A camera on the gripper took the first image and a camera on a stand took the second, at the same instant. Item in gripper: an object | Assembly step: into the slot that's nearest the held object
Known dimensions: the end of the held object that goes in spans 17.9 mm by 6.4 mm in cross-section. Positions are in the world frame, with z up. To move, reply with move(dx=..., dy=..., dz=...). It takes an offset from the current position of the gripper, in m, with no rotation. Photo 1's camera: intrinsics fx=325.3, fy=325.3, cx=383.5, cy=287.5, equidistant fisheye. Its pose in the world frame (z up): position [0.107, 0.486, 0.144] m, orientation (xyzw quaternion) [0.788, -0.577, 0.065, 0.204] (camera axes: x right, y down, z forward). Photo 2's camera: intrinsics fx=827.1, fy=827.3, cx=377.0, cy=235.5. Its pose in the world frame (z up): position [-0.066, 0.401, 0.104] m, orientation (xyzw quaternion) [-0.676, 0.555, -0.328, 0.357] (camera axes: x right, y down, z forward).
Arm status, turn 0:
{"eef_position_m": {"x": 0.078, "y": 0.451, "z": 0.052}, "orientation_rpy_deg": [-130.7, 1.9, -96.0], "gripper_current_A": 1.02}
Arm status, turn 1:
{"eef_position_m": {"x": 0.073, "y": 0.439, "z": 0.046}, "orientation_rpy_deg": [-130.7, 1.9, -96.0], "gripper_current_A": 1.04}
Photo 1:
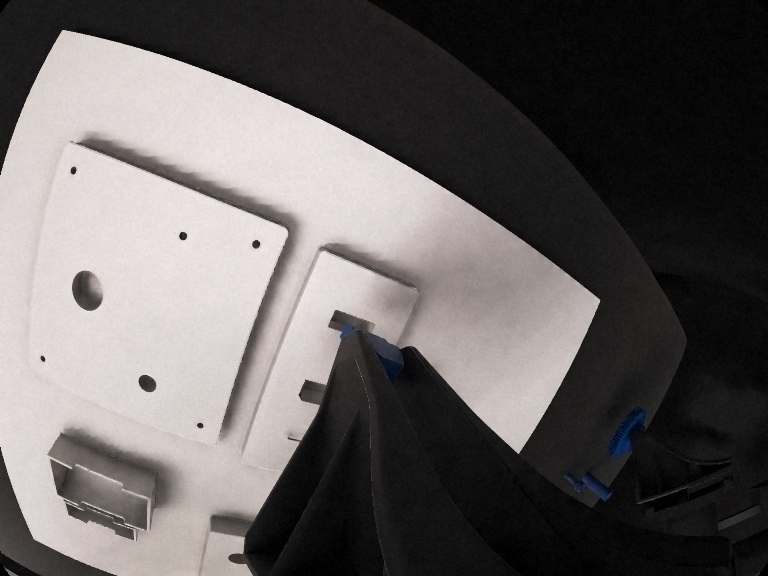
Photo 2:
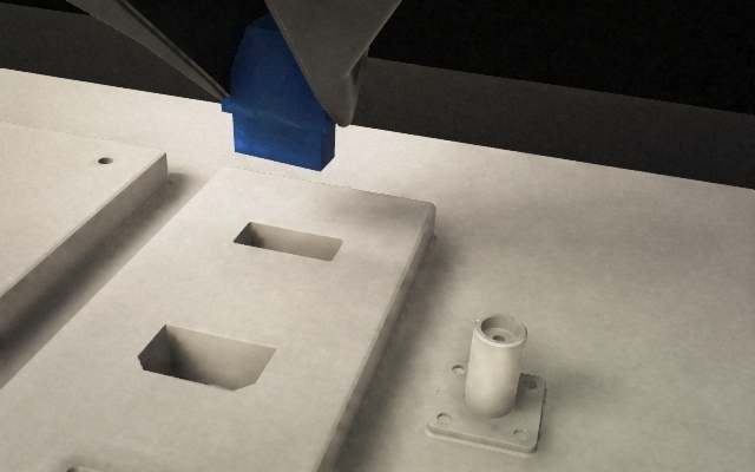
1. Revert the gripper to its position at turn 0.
move(dx=0.005, dy=0.012, dz=0.006)
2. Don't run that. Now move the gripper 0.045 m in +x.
move(dx=0.045, dy=0.000, dz=0.000)
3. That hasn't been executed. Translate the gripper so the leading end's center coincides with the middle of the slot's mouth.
move(dx=-0.001, dy=-0.001, dz=-0.018)
